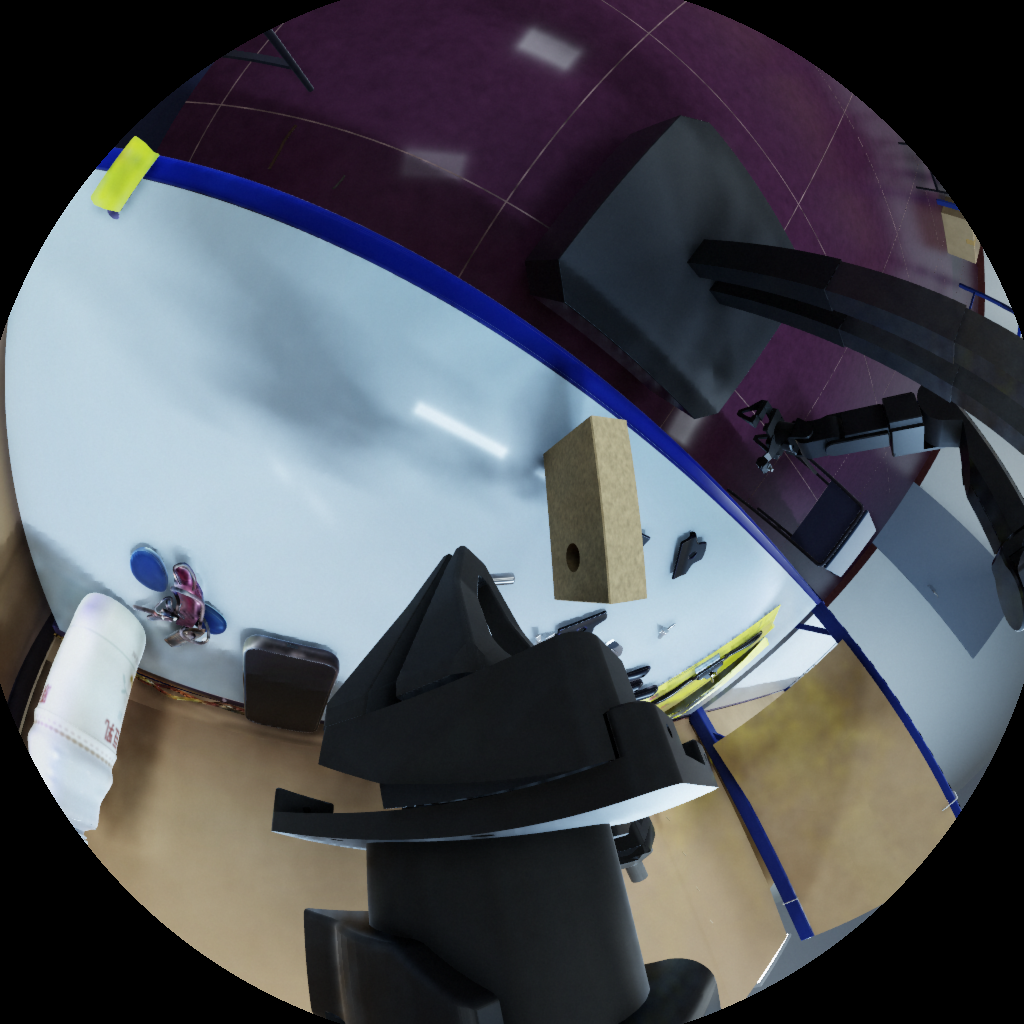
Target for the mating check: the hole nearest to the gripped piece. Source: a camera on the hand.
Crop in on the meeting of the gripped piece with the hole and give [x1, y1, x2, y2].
[480, 510, 610, 640]
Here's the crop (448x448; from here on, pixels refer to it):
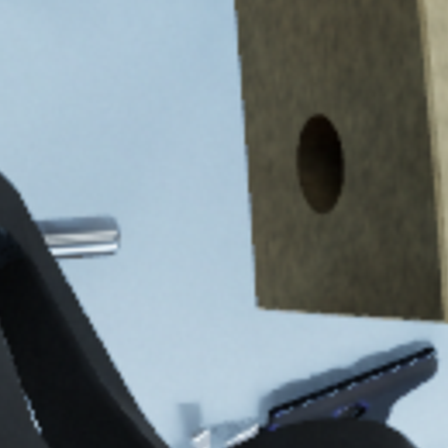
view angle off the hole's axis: 62°
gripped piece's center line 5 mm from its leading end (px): (75, 237)
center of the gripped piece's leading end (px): (116, 234)
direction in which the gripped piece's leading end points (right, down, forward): [0.96, -0.02, 0.27]
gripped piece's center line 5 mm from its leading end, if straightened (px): (76, 237)
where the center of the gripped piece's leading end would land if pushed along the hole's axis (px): (325, 219)

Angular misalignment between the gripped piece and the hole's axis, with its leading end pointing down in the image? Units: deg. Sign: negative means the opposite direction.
-1

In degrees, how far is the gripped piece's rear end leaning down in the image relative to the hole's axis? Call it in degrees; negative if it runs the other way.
1
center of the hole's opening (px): (319, 164)
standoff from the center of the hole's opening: 28.2 mm
